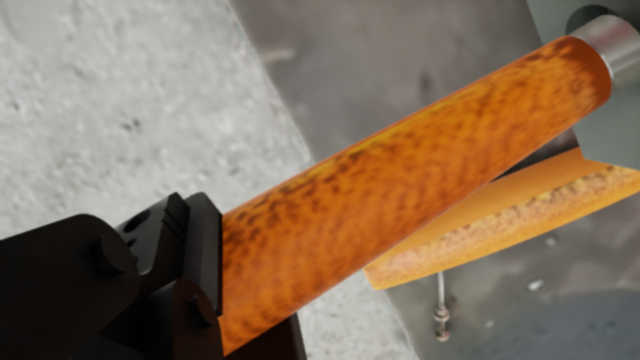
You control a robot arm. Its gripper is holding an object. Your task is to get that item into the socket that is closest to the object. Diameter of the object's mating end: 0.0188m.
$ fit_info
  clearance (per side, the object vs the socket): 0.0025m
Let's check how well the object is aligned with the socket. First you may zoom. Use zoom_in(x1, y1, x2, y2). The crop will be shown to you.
zoom_in(300, 0, 640, 340)
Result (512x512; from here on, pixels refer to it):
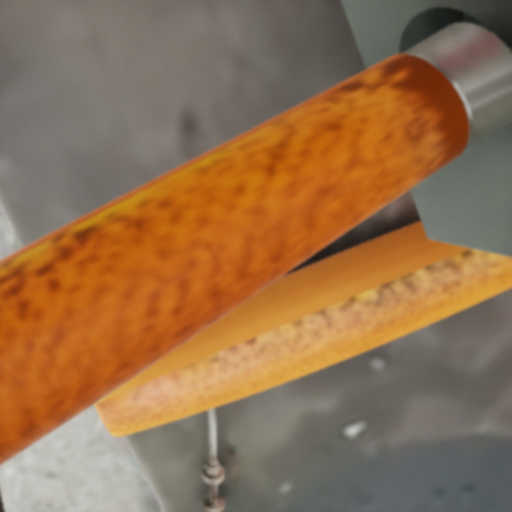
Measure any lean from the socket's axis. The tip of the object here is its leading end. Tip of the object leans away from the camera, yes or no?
No
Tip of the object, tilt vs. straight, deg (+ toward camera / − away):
6.5°
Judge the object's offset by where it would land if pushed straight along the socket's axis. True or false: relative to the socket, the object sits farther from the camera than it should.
False
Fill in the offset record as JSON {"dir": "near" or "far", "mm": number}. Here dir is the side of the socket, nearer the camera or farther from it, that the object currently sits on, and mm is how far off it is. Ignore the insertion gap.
{"dir": "near", "mm": 13.2}
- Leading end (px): (486, 69)
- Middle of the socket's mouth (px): (453, 73)
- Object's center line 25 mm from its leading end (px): (343, 153)
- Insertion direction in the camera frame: [0.86, -0.51, 0.07]
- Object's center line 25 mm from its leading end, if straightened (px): (352, 149)
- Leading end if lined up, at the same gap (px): (427, 88)
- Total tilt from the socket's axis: 6.5 degrees
